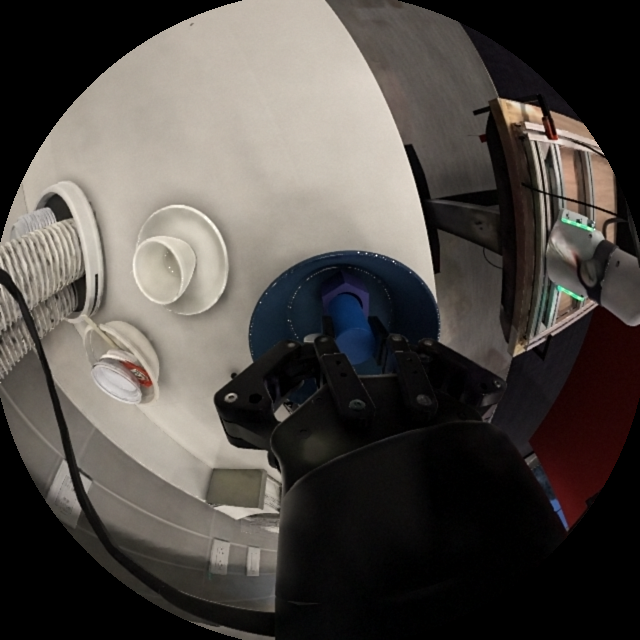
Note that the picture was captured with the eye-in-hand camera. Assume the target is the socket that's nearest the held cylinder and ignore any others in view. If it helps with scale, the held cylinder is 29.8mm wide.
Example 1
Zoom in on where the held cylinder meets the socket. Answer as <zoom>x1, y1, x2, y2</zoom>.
<zoom>290, 280, 390, 380</zoom>
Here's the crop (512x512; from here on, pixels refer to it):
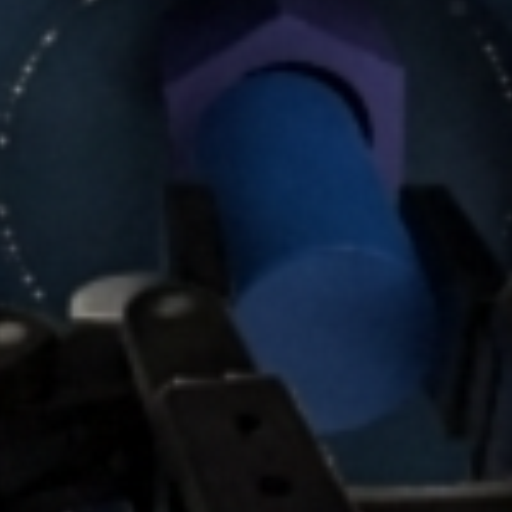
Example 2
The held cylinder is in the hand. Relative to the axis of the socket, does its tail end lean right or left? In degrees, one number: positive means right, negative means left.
1
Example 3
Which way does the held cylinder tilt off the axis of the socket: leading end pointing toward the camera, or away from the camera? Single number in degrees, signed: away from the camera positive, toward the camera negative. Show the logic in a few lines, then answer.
If it were straight, the held cylinder would be seen about 28° from end-on
It's seen about 26° from end-on
Its tail end leans 28 - 26 = 2° toward the camera, so its leading end points away from the camera
Answer: 2
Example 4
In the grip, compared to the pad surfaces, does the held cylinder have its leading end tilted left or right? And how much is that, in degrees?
0°
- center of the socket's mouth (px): [287, 141]
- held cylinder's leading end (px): [275, 150]
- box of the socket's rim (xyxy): [201, 62, 372, 215]
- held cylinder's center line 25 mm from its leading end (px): [294, 219]
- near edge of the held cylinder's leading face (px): [254, 73]
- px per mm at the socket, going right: 5.7
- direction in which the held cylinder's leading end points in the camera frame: [-0.03, -0.47, 0.88]
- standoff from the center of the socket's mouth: 2.4 mm
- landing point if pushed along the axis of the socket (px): [273, 144]
